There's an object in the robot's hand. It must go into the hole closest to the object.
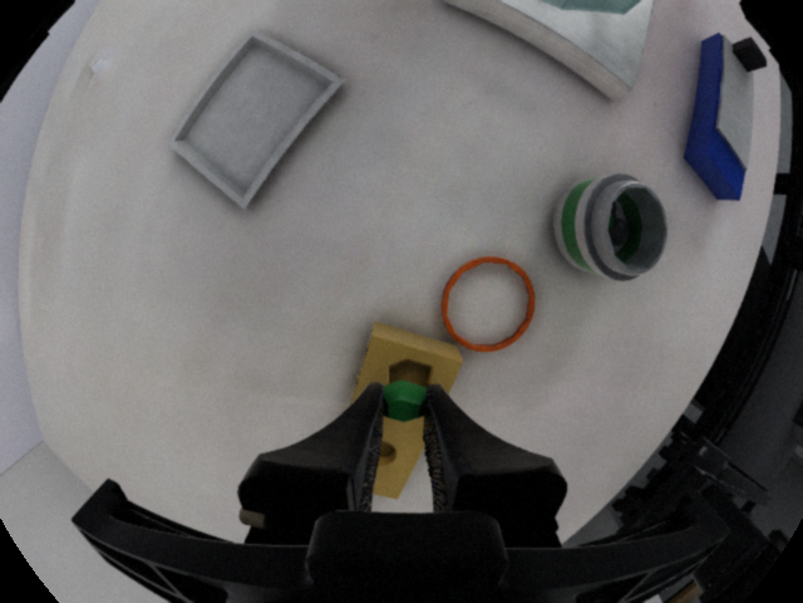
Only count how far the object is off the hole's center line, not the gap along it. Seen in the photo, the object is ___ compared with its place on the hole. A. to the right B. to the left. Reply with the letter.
B
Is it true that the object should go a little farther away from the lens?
Yes
